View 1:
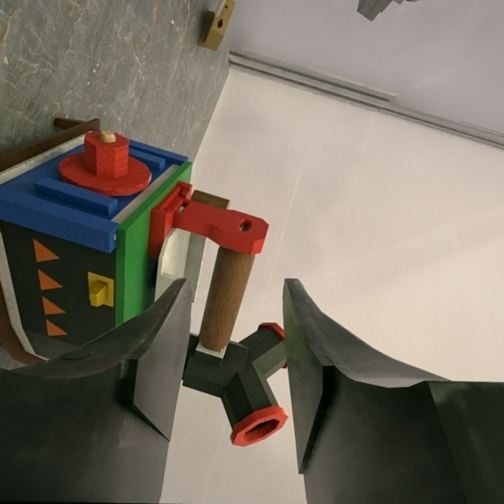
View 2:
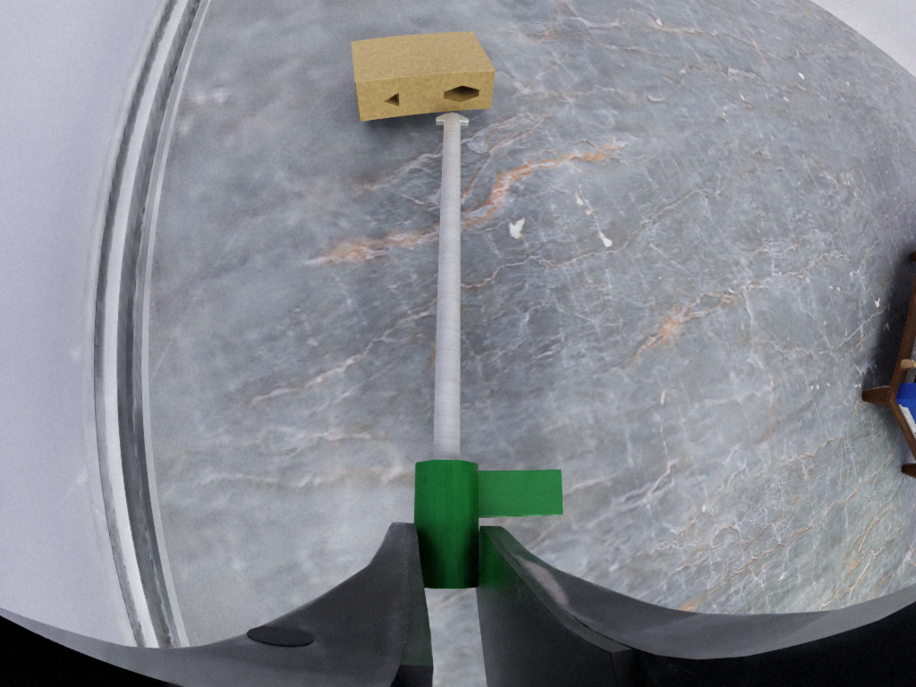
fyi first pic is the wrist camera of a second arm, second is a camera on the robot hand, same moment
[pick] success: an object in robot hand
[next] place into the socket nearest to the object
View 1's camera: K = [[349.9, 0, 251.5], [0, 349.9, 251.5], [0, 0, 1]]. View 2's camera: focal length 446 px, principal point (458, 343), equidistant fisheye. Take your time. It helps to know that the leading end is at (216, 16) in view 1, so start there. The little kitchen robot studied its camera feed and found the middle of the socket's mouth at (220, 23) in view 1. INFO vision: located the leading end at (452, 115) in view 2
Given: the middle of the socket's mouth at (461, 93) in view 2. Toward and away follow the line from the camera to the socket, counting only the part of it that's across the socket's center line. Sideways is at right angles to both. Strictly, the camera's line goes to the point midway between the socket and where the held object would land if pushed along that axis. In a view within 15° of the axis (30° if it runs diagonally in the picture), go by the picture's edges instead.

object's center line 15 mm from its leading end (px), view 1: (219, 7)
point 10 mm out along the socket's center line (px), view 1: (222, 19)
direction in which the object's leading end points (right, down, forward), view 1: [-0.44, 0.21, 0.87]
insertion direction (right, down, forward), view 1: [-0.38, 0.01, 0.93]
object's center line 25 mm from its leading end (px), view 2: (451, 149)
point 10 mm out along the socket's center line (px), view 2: (466, 106)
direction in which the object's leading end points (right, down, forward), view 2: [0.00, -0.90, 0.44]
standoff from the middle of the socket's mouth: 0.0030 m
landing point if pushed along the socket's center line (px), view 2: (450, 111)
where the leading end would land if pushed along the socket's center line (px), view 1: (215, 17)
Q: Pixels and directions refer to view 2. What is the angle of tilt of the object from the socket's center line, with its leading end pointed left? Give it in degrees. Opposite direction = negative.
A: -11.6
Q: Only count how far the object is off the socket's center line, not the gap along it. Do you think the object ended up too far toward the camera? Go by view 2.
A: No
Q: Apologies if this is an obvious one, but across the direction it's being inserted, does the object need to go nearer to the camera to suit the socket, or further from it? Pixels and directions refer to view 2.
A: nearer
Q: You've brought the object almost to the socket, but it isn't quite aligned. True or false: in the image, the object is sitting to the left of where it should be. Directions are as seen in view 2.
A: True
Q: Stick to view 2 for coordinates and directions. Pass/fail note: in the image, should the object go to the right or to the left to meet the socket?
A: To the right
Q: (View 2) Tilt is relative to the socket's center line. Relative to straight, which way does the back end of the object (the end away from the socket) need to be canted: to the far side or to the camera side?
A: Far side
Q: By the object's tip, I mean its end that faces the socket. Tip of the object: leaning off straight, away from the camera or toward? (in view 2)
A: Away
